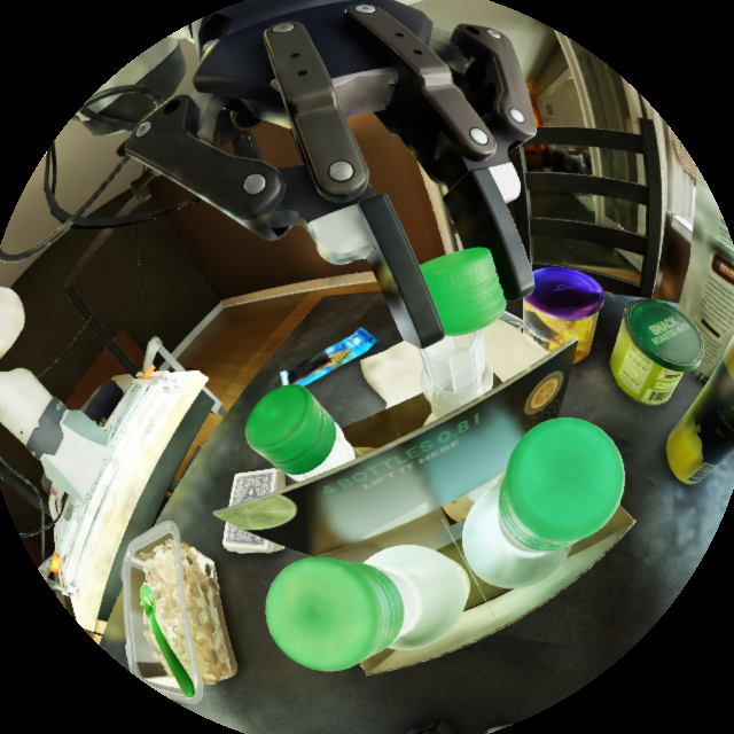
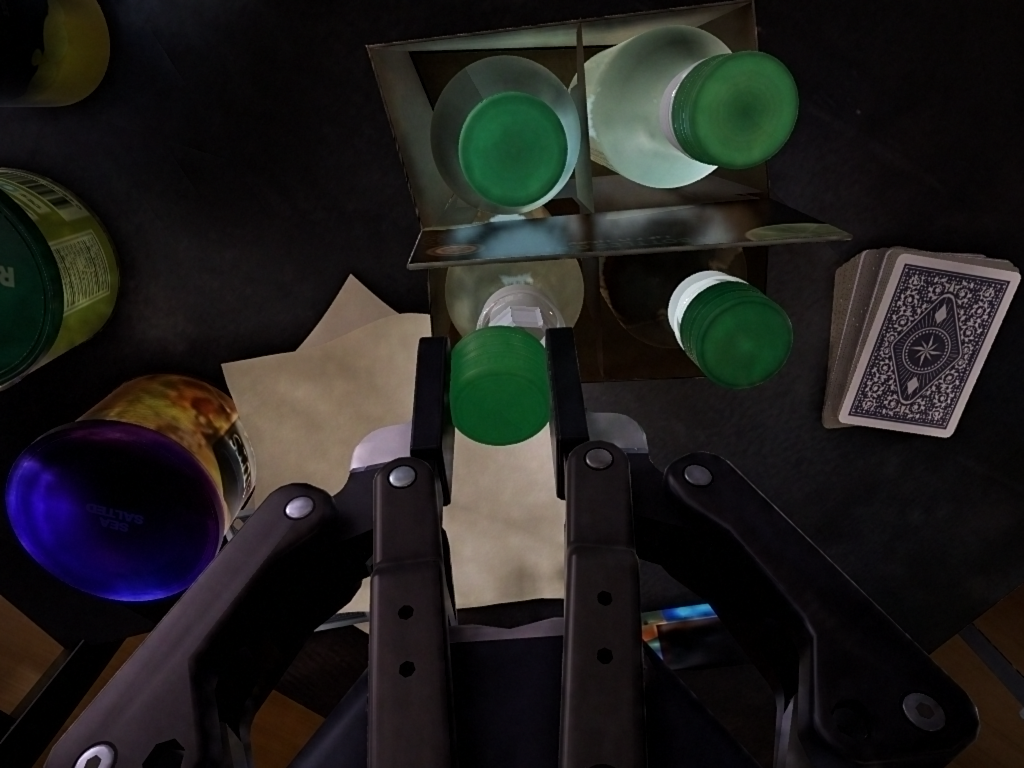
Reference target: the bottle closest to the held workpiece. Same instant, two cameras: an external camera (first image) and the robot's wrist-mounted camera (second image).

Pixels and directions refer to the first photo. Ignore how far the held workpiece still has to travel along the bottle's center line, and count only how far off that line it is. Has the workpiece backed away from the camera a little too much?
Yes
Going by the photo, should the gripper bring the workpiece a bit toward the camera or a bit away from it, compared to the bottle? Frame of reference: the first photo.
A bit toward the camera, 3 mm.
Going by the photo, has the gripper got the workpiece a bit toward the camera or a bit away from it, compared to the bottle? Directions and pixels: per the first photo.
A bit away from the camera, 3 mm.
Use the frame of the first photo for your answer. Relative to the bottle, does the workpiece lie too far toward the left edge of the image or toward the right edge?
It lies too far toward the right edge.
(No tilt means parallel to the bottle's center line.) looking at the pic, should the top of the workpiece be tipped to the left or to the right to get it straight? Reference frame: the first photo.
right
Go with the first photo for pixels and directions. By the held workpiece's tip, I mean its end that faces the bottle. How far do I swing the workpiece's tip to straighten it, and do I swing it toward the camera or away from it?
16°, away from the camera
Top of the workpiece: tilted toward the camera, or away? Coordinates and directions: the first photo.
Away
